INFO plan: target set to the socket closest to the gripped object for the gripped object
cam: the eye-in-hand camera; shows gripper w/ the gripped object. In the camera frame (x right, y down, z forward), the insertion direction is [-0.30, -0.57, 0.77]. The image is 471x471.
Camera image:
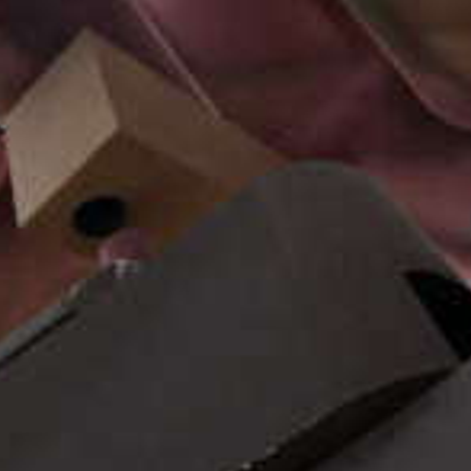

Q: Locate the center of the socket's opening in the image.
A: (100, 217)

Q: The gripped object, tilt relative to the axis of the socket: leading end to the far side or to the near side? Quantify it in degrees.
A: Near side, 4°

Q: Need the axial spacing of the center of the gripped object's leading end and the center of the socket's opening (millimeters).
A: 8 mm

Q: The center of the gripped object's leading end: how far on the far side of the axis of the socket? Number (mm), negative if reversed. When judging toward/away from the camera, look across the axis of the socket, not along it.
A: 1

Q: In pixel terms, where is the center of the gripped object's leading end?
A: (123, 246)

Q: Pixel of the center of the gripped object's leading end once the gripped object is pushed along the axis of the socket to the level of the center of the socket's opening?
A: (115, 218)

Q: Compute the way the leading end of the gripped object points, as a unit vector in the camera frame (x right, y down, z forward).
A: [-0.41, -0.59, 0.69]

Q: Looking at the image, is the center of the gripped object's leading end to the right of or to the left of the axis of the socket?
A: Right

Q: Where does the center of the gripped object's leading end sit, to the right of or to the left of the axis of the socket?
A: Right

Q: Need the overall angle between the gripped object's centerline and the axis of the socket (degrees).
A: 8°
